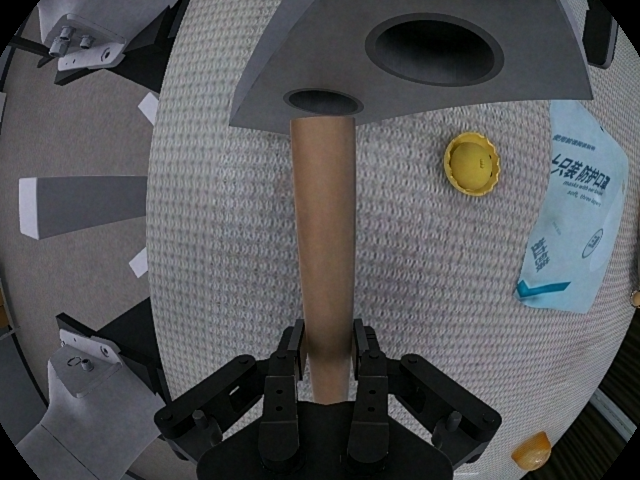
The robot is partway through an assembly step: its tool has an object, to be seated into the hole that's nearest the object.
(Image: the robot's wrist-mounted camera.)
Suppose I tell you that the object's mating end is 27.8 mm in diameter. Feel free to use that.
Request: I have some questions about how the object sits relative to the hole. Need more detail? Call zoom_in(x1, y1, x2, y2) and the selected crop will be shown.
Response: zoom_in(180, 20, 480, 320)
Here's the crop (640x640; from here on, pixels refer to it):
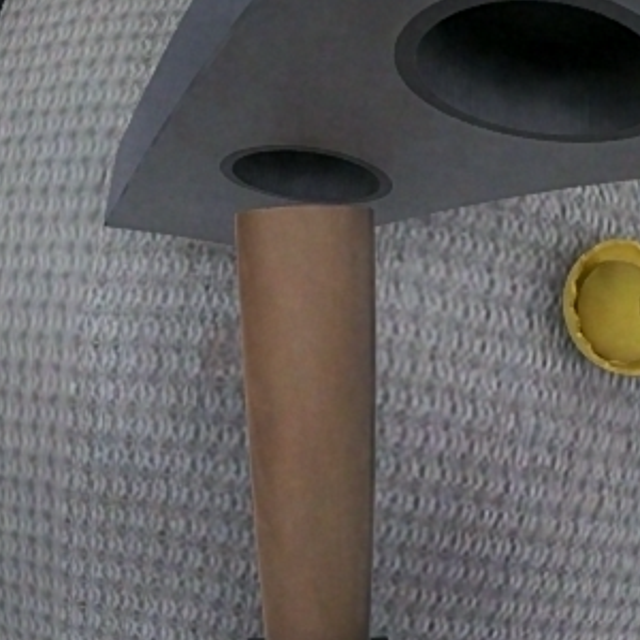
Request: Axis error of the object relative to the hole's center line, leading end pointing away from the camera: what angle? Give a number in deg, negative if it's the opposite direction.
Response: -11.9
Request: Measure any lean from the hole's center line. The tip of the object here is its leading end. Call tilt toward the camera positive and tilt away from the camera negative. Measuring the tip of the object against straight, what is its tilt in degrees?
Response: +11.9°
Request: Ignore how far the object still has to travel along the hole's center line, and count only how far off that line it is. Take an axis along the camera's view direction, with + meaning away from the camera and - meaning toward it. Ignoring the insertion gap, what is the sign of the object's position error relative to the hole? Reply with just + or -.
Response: +
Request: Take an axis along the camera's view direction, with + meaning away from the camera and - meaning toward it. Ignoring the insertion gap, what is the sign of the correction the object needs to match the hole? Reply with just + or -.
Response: -
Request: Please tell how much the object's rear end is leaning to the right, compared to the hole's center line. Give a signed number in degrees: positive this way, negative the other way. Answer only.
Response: 9.4
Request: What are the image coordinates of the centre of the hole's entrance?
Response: (305, 178)
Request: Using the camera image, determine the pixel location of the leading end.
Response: (304, 210)
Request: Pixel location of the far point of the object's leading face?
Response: (301, 214)
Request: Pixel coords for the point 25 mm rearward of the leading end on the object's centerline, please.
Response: (308, 331)
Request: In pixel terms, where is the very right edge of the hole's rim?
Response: (379, 189)
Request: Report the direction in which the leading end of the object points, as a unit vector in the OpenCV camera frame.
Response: [-0.04, -0.92, -0.40]
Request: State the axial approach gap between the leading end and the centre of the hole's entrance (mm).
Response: 5
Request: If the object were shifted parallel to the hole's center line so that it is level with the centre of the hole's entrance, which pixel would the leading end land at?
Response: (307, 185)
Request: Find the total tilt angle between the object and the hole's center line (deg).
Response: 15.1
